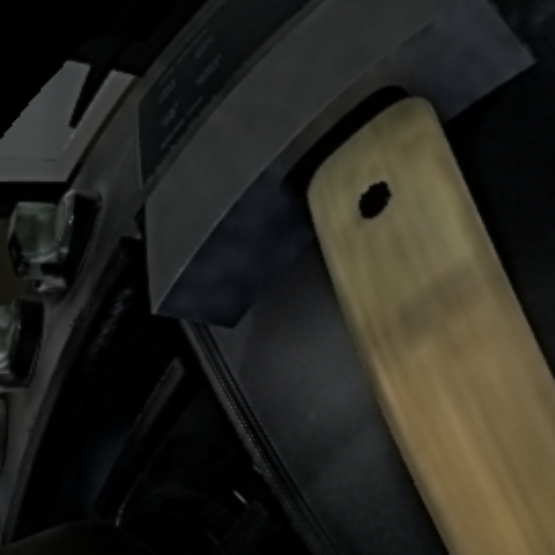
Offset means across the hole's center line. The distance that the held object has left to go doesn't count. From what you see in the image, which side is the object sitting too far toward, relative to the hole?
The right
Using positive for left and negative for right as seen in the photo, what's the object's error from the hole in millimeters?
-4 mm
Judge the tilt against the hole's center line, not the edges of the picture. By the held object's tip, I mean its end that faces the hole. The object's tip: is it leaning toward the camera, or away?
toward
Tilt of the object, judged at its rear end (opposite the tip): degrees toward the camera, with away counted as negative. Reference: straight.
-5°
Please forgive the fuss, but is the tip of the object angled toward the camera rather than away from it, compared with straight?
Yes
